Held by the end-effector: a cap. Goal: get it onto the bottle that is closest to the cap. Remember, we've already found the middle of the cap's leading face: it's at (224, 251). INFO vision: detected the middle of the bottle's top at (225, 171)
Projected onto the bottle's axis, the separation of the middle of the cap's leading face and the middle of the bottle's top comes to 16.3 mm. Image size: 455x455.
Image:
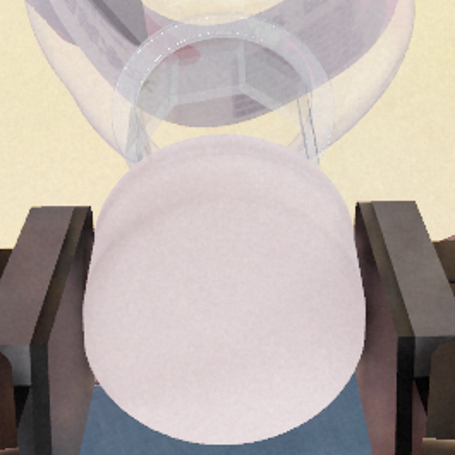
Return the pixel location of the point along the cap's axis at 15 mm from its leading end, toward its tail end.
(224, 322)
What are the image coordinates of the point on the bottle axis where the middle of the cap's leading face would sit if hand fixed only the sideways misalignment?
(225, 240)
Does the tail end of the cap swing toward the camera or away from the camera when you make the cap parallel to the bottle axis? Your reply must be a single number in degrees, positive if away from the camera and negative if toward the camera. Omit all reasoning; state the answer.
2.6
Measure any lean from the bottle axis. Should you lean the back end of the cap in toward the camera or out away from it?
away
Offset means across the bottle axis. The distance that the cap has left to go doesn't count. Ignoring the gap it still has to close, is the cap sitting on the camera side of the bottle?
No
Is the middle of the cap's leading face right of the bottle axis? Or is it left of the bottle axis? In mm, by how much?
Left, 0.1 mm
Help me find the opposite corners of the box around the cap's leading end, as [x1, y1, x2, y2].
[93, 134, 355, 360]
